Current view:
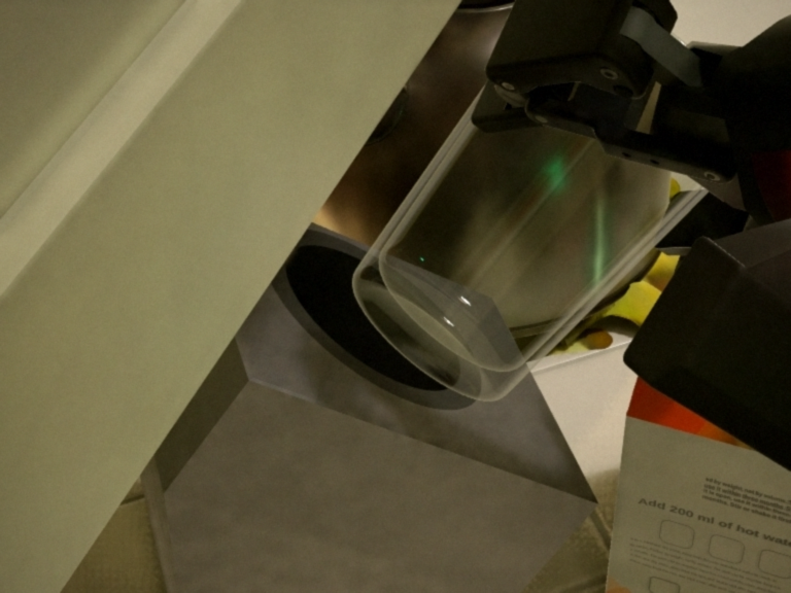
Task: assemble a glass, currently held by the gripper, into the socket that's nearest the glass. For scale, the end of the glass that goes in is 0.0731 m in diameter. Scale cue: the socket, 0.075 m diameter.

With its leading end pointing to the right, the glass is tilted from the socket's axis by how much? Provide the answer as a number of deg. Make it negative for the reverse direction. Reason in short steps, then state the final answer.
Leading end at (424, 340)
50 mm back along its center line: (513, 233)
If it were straight, that would be at (508, 234)
The difference has a component of 3.4 px to the right
At about 2.92 px/mm, that's 3.4 / 2.92 = 1.2 mm
Its back end leans asin(1.2 / 50) = 1° that way, so its leading end points to the left
Answer: -1
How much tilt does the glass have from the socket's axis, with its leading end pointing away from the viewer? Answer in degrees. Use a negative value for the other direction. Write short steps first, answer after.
Leading end at (424, 340)
50 mm back along its center line: (513, 233)
If it were straight, that would be at (508, 234)
The difference has a component of 5.3 px away from the viewer
At about 0.95 px/mm, that's 5.3 / 0.95 = 5.6 mm
Its back end leans asin(5.6 / 50) = 6° that way, so its leading end points toward the viewer
Answer: -6
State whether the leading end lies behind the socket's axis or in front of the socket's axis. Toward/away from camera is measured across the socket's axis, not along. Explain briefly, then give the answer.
Leading end at (424, 340), socket at (374, 316)
Gap along the axis ≈ 6.6 mm
Pushed straight in, it lands at (413, 353)
Its miss has a component of 4.8 px toward the viewer
Scale that way ≈ 1.13 px/mm
Offset = 4.8 / 1.13 = 4.2 mm
Answer: in front
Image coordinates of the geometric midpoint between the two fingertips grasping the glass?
(563, 166)
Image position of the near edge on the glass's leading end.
(408, 363)
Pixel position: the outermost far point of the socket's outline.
(400, 285)
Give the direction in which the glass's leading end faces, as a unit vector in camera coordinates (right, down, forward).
[-0.61, 0.74, 0.28]
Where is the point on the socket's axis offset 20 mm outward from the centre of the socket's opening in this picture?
(406, 275)
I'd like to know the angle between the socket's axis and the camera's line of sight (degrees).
66
